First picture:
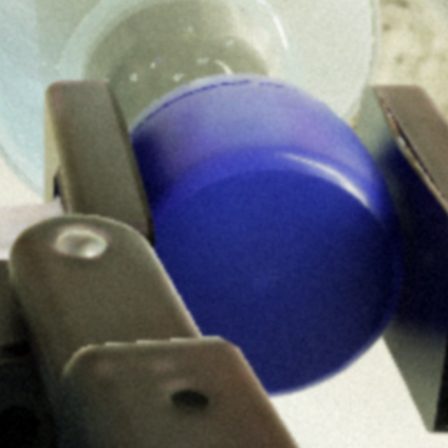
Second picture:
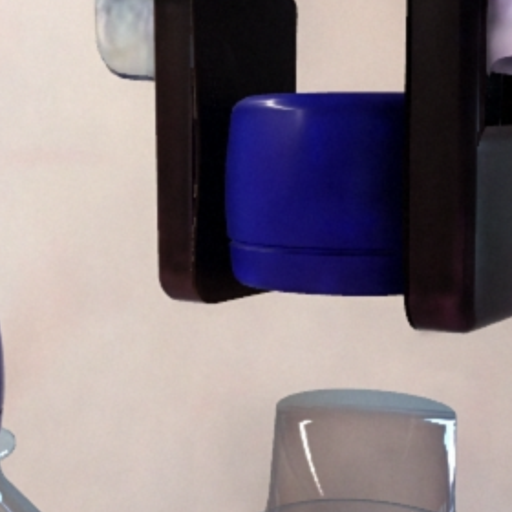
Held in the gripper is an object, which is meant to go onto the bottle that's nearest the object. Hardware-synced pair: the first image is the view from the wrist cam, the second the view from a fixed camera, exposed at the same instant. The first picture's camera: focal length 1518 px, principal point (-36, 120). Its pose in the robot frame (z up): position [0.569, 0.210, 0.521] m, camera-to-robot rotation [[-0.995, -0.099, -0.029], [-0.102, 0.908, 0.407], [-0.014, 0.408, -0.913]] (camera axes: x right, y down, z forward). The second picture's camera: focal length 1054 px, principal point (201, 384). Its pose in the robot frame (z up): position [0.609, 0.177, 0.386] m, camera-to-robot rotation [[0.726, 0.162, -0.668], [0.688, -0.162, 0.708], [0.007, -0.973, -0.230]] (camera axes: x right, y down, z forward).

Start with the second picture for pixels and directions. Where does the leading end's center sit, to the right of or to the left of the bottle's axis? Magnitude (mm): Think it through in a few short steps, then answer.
Leading end at (349, 280), bottle at (365, 408)
Gap along the axis ≈ 16.7 mm
Pushed straight on, it lands at (344, 412)
Its miss has a component of 21.0 px left
Scale that way ≈ 7.95 px/mm
Offset = 21.0 / 7.95 = 2.6 mm
Answer: left, 2.6 mm

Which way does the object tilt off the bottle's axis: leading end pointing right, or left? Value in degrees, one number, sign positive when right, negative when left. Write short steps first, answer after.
Leading end at (349, 280)
20 mm back along its center line: (354, 112)
If it were straight, that would be at (355, 112)
The difference has a component of 1.4 px left
At about 8.53 px/mm, that's 1.4 / 8.53 = 0.2 mm
Its back end leans asin(0.2 / 20) = 1° that way, so its leading end points right
Answer: 1

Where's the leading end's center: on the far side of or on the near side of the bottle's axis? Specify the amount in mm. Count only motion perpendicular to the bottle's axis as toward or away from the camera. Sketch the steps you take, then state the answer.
The second picture: leading end at (349, 280), bottle at (365, 408)
The first picture: leading end at (230, 187), bottle at (198, 149)
Let g be the gap along the axis, d the offset away from the second picture's camera, and s the offset to the right in the second picture
s ≈ -2.6 mm
In the second picture it looks 15.7 mm out along the axis: 0.97 g + 0.25 d = 15.7
In the first picture it looks 5.1 mm out along the axis: 0.44 g + 0.88 d + 0.16 s = 5.1
Solving: g = 16.7 mm, d = -2.1 mm
Answer: near side, 2.1 mm
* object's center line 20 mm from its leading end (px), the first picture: (261, 276)
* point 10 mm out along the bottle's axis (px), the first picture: (208, 185)
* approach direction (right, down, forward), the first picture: [0.01, -0.41, 0.91]
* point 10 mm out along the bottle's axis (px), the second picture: (368, 331)
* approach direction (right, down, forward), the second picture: [-0.01, 0.97, 0.23]
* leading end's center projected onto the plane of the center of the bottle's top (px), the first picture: (210, 126)
